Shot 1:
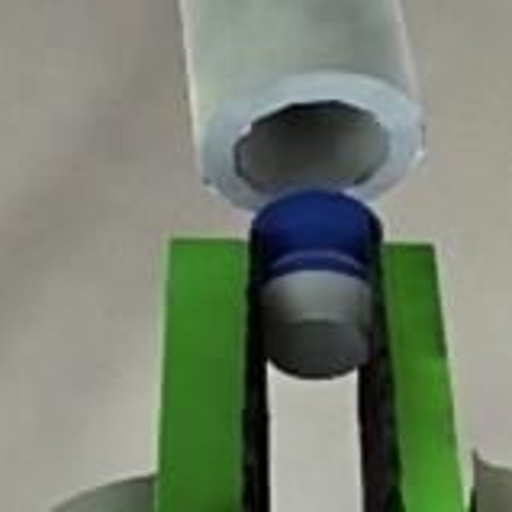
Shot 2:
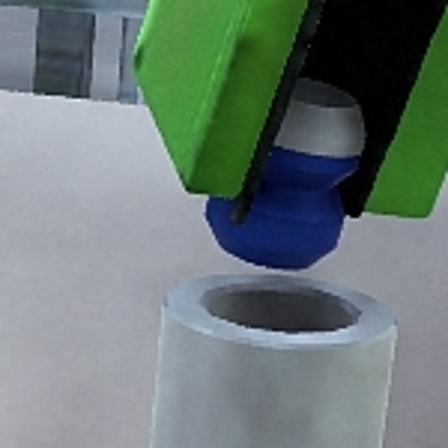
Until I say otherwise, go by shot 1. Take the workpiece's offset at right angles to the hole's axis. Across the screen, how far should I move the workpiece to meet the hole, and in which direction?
0.6 mm to the right

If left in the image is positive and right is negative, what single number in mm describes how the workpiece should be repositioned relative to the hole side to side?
-0.6 mm

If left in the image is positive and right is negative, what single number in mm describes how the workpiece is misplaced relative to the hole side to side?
+0.6 mm

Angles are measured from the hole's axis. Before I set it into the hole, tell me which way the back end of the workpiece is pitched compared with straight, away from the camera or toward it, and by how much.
Toward the camera by 6.4°

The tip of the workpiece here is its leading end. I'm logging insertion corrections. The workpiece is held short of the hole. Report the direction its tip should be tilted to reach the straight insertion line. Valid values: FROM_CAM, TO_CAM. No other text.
TO_CAM

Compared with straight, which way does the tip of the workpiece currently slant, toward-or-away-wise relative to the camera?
Away from the camera

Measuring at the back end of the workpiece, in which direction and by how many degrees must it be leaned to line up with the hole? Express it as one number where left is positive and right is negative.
-6.4°

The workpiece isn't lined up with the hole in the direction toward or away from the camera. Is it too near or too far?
Too far

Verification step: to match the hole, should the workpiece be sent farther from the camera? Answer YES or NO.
NO
